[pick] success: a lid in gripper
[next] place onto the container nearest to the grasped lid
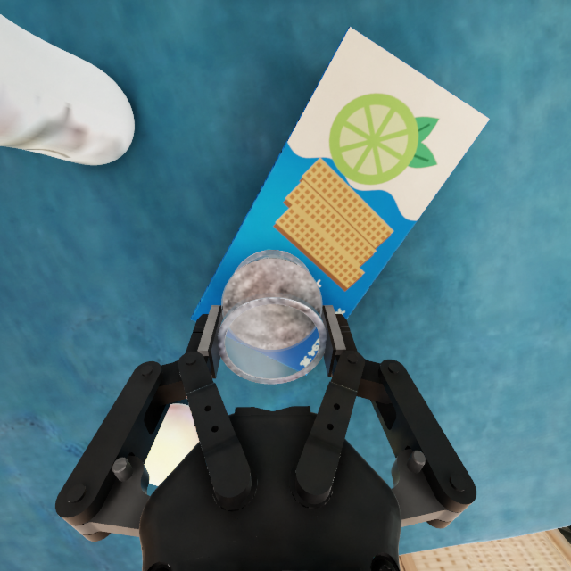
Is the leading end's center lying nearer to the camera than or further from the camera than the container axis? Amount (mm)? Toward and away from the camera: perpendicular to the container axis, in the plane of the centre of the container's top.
further, 16.1 mm
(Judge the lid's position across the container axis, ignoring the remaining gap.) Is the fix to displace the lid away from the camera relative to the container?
No
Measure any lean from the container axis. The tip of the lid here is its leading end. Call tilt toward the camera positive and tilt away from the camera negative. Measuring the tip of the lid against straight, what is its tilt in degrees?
+11°
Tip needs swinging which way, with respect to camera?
Away from the camera.
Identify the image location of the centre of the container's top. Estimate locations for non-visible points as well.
(272, 306)
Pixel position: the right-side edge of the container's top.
(322, 306)
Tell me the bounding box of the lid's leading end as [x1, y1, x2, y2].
[219, 292, 324, 376]
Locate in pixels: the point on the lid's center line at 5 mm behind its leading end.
(272, 343)
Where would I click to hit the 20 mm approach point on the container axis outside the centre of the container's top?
(272, 321)
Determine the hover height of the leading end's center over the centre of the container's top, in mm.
8.0 mm
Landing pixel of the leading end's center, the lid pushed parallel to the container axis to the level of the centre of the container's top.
(272, 331)
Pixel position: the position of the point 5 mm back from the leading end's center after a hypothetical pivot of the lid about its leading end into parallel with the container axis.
(272, 342)
